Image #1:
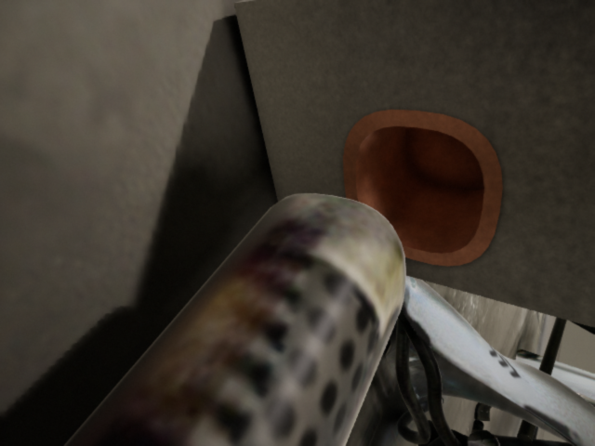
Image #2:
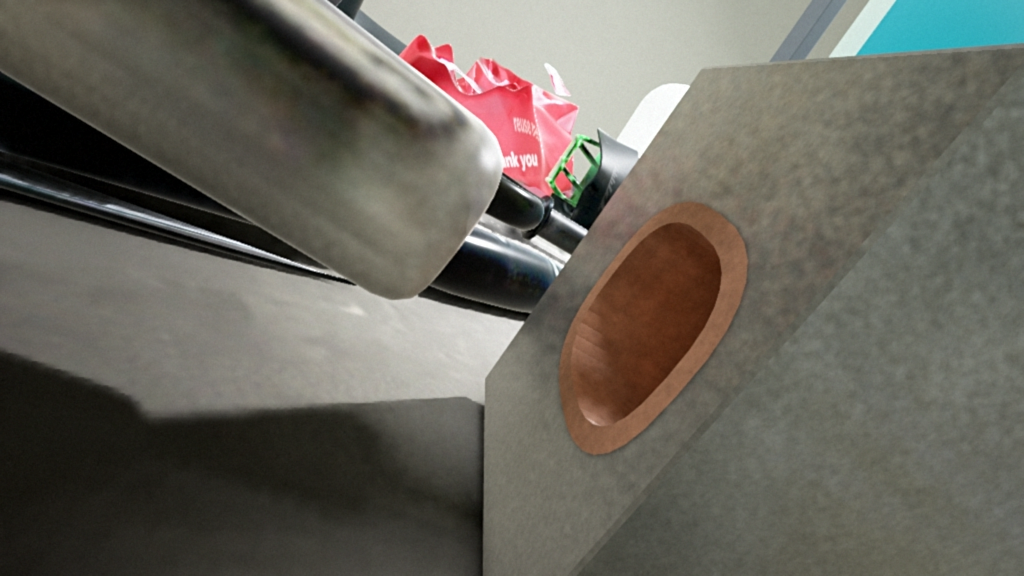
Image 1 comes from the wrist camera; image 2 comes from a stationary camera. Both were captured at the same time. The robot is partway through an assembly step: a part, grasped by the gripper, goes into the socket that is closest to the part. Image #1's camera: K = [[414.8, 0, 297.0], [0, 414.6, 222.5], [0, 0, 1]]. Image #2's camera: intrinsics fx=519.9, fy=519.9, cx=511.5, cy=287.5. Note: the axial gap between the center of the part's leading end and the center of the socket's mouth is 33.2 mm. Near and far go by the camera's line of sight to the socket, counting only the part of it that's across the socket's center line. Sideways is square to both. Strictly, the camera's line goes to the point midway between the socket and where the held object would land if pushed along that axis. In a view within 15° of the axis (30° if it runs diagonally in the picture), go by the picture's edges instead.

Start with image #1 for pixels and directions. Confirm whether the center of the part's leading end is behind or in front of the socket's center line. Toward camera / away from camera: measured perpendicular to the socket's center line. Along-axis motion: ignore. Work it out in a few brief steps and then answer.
Image #1: leading end at (343, 247), socket at (414, 193)
Image #2: leading end at (458, 226), socket at (633, 316)
Let g be the gap along the axis, d the offset away from image #1's camera, and s the offset to the right in image #1
s ≈ -5.0 mm
In image #1 it looks 18.2 mm out along the axis: 0.6 g + 0.8 d + 0.03 s = 18.2
In image #2 it looks 32.0 mm out along the axis: 0.9 g - 0.3 d - 0.32 s = 32.0
Solving: g = 33.1 mm, d = -1.9 mm
Answer: in front
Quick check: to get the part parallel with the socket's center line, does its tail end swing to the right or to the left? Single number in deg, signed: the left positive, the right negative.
+6
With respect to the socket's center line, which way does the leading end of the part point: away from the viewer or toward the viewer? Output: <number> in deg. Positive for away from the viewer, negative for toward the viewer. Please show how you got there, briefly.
Leading end at (343, 247)
30 mm back along its center line: (273, 357)
If it were straight, that would be at (259, 346)
The difference has a component of 0.1 px away from the viewer
At about 2.48 px/mm, that's 0.1 / 2.48 = 0.0 mm
Its tail end leans asin(0.0 / 30) = 0° that way
Answer: 0
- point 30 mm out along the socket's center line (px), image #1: (364, 258)
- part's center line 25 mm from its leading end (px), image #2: (323, 132)
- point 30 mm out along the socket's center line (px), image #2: (484, 227)
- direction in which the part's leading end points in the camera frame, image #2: [0.79, 0.53, 0.31]
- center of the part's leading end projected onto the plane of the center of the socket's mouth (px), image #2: (617, 319)
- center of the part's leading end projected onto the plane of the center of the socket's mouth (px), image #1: (402, 177)
